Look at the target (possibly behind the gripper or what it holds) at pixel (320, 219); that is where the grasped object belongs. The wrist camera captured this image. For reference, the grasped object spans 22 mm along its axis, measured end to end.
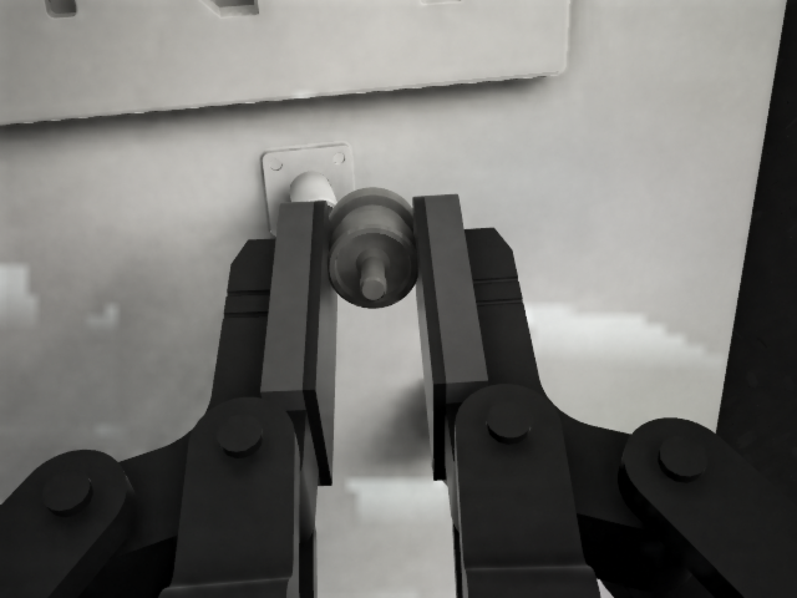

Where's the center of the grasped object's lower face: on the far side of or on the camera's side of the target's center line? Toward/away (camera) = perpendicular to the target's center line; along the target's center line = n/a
camera's side
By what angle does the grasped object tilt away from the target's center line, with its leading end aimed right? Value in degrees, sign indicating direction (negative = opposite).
10
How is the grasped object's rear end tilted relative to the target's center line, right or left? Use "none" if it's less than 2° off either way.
left
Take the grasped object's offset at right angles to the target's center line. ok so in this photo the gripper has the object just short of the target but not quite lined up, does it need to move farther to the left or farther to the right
farther to the left
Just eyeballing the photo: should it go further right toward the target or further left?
It should go further left.
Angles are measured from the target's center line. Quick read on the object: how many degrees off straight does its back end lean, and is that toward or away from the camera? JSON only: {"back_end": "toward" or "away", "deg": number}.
{"back_end": "toward", "deg": 4}
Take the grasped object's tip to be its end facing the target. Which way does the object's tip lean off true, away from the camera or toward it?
Away
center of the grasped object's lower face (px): (372,229)
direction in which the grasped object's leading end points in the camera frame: [-0.03, -0.45, 0.89]
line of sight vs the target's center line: 23°
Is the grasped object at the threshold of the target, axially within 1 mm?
no
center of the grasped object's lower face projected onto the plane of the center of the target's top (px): (352,188)
